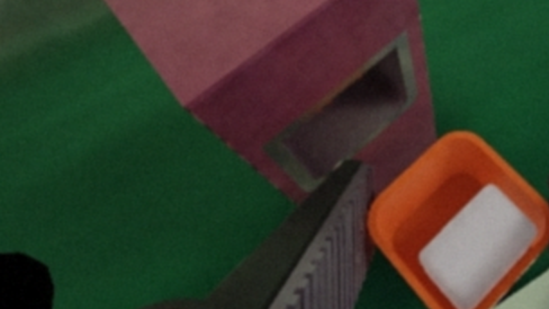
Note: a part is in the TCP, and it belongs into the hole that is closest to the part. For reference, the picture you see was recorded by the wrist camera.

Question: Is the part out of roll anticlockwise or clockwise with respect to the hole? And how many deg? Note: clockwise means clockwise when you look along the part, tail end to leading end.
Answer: anticlockwise, 1 degree

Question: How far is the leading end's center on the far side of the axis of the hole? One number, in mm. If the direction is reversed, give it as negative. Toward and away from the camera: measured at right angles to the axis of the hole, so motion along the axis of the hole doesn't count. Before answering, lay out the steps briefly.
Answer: Leading end at [415, 184], hole at [353, 119]
Gap along the axis ≈ 20.4 mm
Pushed straight in, it lands at [365, 129]
Its miss has a component of 15.9 px further from the camera
Scale that way ≈ 1.45 px/mm
Offset = 15.9 / 1.45 = 11.0 mm
Answer: 11.0

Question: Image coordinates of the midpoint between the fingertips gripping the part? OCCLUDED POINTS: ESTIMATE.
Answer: [460, 209]

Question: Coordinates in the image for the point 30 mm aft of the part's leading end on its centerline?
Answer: [501, 277]
